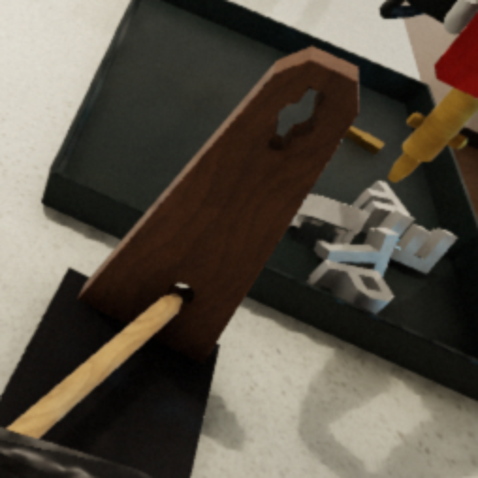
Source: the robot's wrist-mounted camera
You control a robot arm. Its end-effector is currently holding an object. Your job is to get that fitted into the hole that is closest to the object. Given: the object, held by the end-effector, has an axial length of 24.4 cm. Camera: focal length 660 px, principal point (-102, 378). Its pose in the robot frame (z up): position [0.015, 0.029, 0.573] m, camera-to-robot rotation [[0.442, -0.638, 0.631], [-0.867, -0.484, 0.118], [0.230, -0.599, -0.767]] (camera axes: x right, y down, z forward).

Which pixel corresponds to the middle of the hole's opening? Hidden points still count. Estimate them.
(179, 294)

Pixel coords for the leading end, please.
(175, 300)

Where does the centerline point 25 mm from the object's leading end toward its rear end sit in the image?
(144, 327)

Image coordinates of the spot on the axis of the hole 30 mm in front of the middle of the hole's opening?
(164, 342)

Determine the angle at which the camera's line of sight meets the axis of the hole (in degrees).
35°

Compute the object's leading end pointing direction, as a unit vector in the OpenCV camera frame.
[0.68, -0.45, 0.58]

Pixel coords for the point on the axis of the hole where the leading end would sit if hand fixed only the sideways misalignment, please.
(177, 300)

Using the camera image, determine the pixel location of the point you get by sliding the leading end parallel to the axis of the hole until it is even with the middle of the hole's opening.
(177, 293)

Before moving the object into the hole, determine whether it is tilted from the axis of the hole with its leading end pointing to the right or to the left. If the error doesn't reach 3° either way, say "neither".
Right

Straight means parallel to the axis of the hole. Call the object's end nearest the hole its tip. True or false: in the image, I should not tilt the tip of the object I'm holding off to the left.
False

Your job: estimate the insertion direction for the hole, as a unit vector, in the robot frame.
[1.00, 0.00, 0.00]

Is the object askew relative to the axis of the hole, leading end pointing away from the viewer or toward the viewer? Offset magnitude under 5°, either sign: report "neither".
Away

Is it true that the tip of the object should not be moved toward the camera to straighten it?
No

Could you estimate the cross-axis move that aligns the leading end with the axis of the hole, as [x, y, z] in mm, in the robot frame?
[0.0, -0.8, 0.2]
